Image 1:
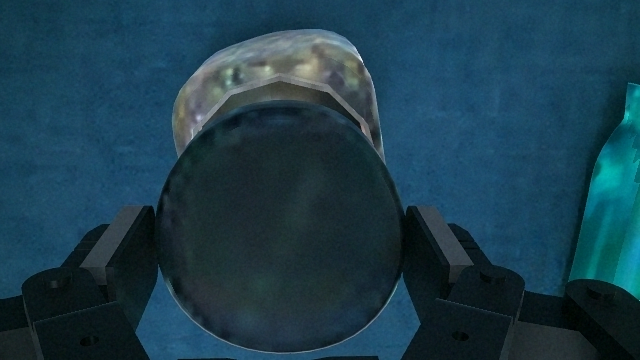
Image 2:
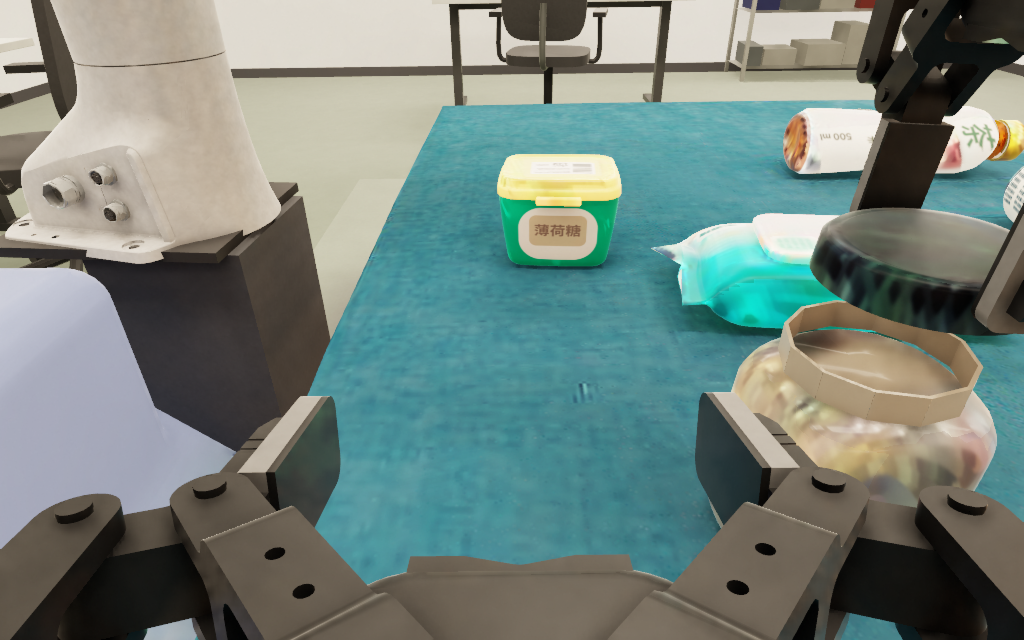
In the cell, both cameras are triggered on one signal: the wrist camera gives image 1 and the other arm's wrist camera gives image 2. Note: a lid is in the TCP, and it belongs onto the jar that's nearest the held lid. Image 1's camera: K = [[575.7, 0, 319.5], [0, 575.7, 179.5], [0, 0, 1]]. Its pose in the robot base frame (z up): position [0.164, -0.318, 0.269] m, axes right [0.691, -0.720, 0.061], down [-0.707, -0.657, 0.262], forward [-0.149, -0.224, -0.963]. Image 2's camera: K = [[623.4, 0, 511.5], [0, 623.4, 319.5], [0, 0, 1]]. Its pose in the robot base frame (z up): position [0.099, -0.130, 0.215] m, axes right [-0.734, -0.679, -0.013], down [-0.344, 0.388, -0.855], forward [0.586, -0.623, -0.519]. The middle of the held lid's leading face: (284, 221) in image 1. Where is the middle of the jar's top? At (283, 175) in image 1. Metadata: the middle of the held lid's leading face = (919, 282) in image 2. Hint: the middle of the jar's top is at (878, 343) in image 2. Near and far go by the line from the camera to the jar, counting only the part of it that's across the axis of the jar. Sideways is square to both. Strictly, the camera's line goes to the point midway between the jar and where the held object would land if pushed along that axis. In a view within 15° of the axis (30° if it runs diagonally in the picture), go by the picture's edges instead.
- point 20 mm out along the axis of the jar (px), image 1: (282, 193)
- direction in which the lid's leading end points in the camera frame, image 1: [-0.06, -0.29, 0.95]
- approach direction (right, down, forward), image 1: [-0.06, -0.26, 0.96]
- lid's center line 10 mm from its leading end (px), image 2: (930, 254)
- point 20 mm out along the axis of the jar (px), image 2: (895, 293)
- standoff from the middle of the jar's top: 23.9 mm
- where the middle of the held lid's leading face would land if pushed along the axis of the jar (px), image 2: (897, 342)
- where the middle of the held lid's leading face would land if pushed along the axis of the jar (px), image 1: (284, 196)

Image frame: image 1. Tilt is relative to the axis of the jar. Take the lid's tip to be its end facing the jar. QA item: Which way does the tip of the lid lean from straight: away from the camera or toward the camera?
The tip leans 1.9° toward the camera.

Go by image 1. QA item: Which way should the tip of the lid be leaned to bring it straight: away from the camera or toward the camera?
The tip should be leaned 1.9° away from the camera.

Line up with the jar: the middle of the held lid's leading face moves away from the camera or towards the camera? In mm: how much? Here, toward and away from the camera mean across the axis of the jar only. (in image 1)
towards, 6.7 mm

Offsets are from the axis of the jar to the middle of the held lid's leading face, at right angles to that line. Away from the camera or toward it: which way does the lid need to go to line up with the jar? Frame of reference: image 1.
toward

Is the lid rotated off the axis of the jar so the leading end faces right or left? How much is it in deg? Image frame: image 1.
right, 0.1 degrees

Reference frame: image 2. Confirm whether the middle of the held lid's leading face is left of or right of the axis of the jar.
right
